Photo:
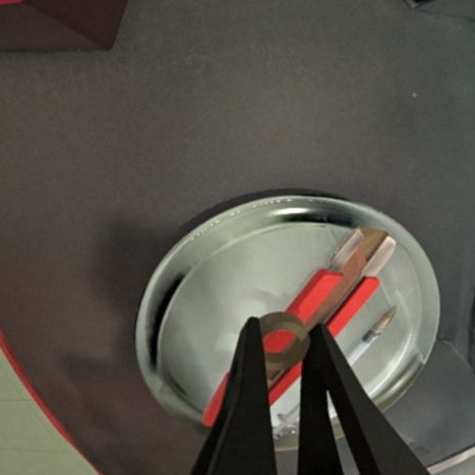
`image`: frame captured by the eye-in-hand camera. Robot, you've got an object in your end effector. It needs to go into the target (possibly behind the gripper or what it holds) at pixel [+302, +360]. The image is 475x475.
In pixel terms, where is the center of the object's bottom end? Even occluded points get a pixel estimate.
(276, 336)
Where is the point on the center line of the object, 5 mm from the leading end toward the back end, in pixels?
(278, 344)
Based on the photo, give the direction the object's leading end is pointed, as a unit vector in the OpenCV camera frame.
[-0.18, -0.38, 0.91]
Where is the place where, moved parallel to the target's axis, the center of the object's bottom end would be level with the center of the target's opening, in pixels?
(271, 319)
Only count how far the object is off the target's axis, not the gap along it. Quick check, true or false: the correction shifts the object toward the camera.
False
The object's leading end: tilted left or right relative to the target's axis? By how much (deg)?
1.1 deg right
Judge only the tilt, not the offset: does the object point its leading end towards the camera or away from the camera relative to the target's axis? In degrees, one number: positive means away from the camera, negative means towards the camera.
0.5
